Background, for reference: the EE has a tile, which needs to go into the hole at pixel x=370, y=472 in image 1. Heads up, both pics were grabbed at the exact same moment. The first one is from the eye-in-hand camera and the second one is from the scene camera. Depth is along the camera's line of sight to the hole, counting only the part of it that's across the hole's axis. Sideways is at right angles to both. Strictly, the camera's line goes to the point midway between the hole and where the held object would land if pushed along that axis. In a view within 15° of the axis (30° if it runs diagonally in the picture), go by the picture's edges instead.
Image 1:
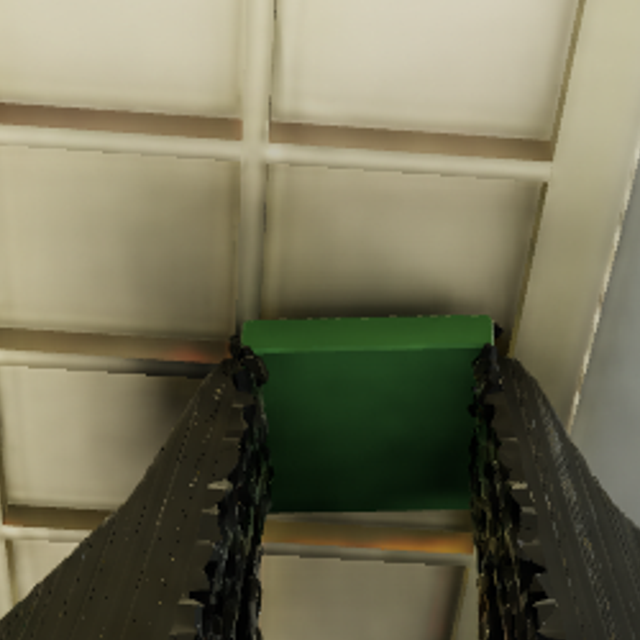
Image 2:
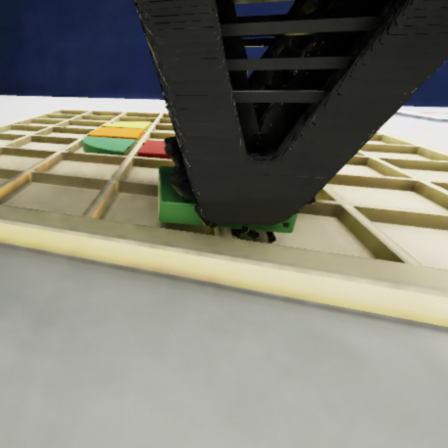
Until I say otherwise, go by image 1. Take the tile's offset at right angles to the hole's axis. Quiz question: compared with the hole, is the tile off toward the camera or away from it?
Toward it
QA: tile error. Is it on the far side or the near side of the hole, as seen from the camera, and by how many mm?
Near side, 12.9 mm
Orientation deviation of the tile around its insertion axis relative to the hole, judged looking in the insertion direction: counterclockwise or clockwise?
counterclockwise
